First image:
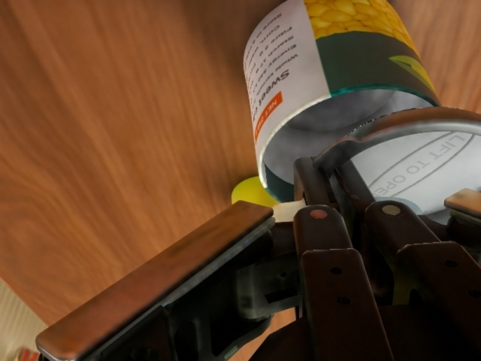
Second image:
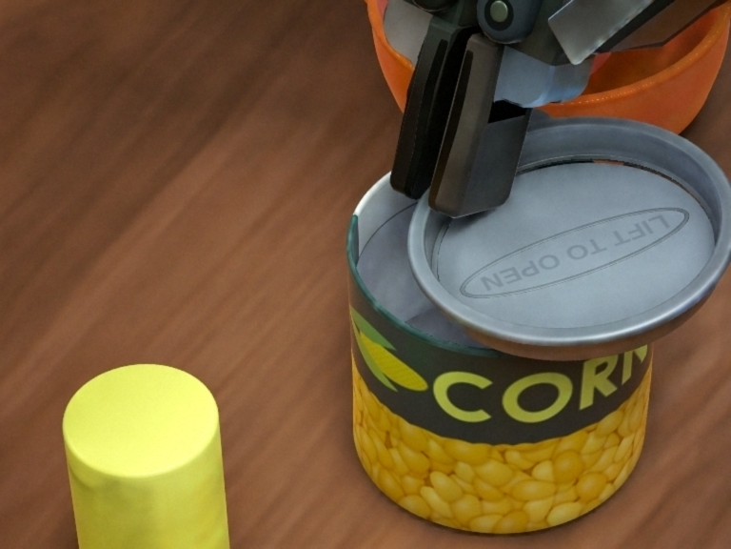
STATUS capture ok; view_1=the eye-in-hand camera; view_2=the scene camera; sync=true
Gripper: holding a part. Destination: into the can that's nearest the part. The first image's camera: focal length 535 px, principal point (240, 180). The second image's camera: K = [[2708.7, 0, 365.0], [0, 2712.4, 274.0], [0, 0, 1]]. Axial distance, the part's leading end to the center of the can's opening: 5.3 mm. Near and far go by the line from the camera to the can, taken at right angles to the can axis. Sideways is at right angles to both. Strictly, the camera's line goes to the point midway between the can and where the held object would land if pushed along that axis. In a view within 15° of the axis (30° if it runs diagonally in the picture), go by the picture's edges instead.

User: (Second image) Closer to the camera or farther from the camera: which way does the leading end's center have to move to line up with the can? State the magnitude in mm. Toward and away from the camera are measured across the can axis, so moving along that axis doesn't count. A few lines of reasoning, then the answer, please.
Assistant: The second image: leading end at (575, 258), can at (503, 242)
The first image: leading end at (411, 167), can at (354, 159)
Let g be the gap along the axis, d the offset away from the second image's camera, and s the offset to the right in the second image
s ≈ 14.8 mm
In the second image it looks -3.0 mm out along the axis: 0.74 g + 0.68 d - 0.01 s = -3.0
In the first image it looks 7.9 mm out along the axis: 0.78 g - 0.61 d - 0.16 s = 7.9
Solving: g = 5.3 mm, d = -10.0 mm
=> 10.0 mm farther

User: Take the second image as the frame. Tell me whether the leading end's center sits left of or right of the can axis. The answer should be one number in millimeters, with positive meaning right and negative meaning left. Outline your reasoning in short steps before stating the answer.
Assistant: Leading end at (575, 258), can at (503, 242)
Gap along the axis ≈ 5.3 mm
Pushed straight in, it lands at (574, 278)
Its miss has a component of 72.4 px right
Scale that way ≈ 4.9 px/mm
Offset = 72.4 / 4.9 = 14.8 mm
=> 14.8

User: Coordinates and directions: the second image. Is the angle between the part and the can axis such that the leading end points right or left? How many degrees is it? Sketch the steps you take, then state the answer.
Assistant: Leading end at (575, 258)
10 mm back along its center line: (571, 221)
If it were straight, that would be at (577, 222)
The difference has a component of 5.9 px left
At about 5.03 px/mm, that's 5.9 / 5.03 = 1.2 mm
Its tail end leans asin(1.2 / 10) = 7° that way, so its leading end points right
=> 7° right
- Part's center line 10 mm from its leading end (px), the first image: (416, 192)
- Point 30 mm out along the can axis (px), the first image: (376, 234)
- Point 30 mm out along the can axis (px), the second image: (505, 131)
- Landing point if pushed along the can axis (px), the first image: (406, 155)
